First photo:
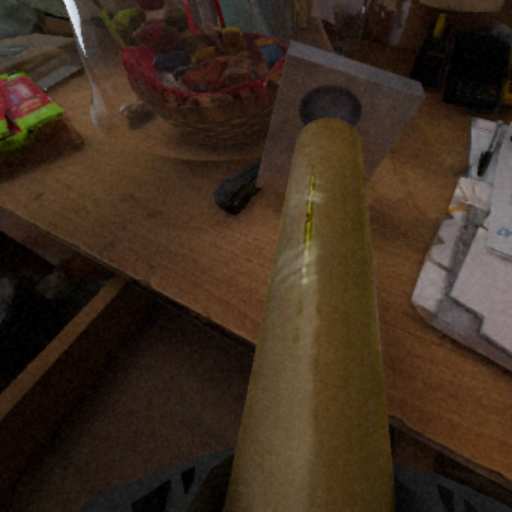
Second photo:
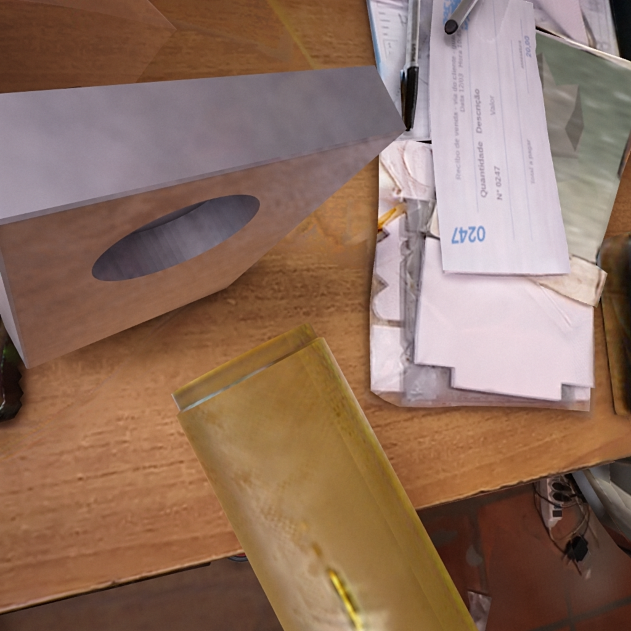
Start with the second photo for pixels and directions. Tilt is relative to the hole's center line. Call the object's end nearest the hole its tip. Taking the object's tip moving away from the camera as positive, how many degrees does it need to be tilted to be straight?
-4°
